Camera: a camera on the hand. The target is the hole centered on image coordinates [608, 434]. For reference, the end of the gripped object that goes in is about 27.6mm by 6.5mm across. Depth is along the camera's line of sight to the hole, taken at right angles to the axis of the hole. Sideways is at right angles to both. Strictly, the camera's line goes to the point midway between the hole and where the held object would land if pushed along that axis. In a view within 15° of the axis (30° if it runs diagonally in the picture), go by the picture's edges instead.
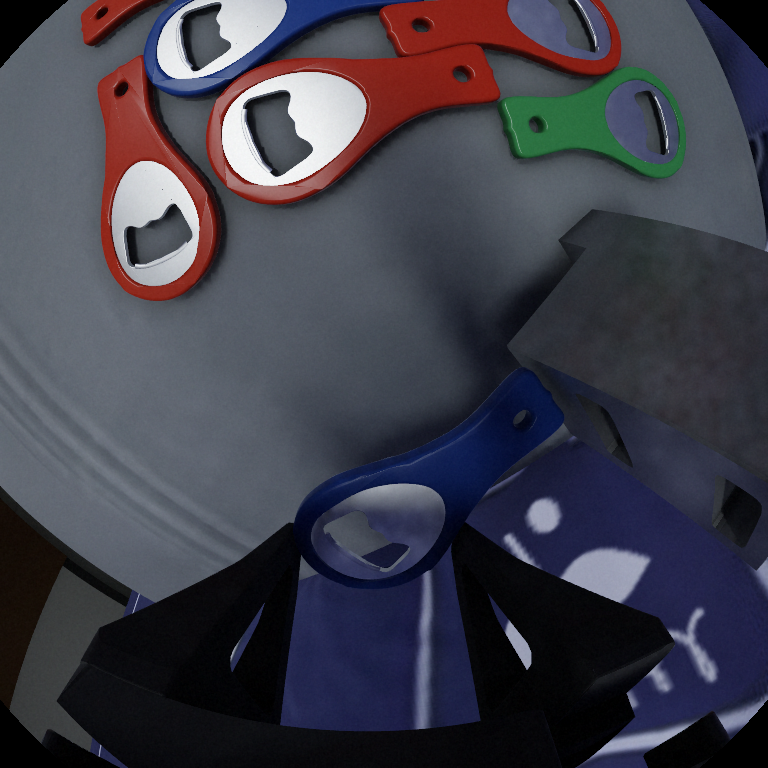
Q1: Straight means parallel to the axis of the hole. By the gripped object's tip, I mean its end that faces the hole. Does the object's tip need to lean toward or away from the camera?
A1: It needs to lean away from the camera.
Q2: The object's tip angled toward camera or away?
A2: toward
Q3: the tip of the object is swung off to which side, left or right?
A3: right
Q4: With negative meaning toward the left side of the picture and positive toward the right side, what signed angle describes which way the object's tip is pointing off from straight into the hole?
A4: +7°
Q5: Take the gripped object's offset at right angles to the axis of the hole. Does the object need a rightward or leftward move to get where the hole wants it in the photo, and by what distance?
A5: Rightward, 21.6 mm
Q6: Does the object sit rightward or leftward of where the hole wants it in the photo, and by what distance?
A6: Leftward, 21.6 mm
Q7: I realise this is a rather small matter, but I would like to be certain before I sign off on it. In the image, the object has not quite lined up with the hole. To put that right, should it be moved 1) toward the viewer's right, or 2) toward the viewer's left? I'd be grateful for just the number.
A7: 1
